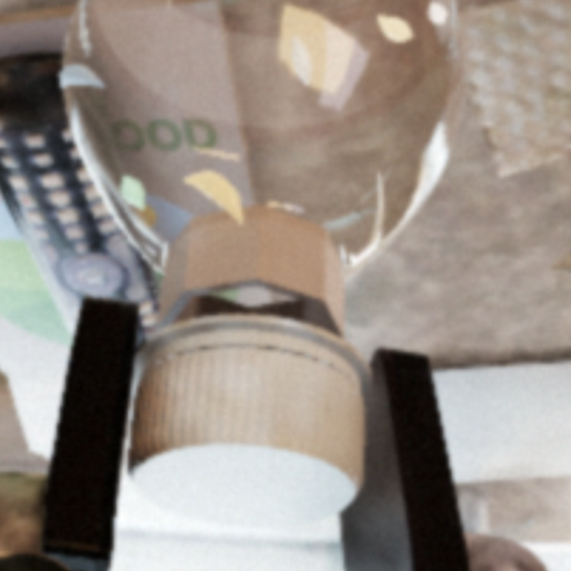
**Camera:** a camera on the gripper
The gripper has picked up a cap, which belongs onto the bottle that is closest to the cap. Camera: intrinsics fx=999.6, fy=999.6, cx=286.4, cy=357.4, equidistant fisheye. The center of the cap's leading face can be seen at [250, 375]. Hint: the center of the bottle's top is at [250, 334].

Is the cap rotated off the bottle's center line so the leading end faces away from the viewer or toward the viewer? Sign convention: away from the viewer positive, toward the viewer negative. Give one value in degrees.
-3
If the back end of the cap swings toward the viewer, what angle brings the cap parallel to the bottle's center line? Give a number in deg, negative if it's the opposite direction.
3
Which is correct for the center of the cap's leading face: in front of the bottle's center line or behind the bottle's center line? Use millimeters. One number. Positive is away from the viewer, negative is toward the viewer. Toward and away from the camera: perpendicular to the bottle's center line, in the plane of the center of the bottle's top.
0
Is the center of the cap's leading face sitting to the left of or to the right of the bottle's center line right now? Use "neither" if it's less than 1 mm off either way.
neither
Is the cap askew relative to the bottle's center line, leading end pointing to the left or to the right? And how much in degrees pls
right, 1 deg
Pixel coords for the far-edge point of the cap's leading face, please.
[248, 426]
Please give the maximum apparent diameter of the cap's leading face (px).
240 px
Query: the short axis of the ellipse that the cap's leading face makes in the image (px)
114 px
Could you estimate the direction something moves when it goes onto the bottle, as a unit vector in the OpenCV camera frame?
[0.03, -0.85, 0.53]
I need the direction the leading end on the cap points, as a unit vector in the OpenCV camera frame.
[0.04, -0.87, 0.49]
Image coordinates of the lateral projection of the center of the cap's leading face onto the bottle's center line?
[248, 375]
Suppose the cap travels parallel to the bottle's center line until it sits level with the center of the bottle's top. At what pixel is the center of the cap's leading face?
[253, 334]
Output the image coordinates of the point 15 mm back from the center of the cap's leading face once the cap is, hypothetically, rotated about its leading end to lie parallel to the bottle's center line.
[245, 483]
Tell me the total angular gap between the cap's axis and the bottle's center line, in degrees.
3 deg
